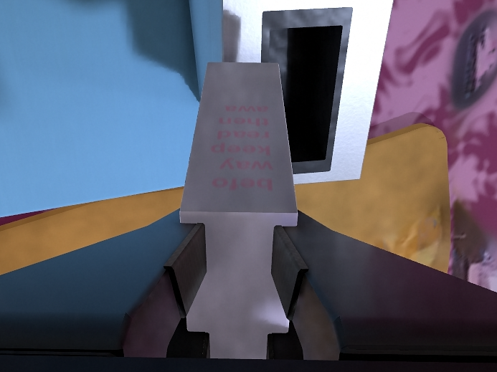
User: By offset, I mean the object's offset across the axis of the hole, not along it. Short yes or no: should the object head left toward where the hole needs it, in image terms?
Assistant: No

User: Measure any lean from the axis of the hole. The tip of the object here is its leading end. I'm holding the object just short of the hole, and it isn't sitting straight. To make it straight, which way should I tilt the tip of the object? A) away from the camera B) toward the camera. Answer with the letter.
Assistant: B

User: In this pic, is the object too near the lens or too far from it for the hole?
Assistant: Too near

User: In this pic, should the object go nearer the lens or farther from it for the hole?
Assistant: Farther

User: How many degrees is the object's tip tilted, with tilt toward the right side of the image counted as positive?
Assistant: 5°

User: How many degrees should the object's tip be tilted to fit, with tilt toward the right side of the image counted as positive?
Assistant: -5°

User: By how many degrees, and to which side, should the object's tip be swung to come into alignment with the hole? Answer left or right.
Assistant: 5 degrees, left
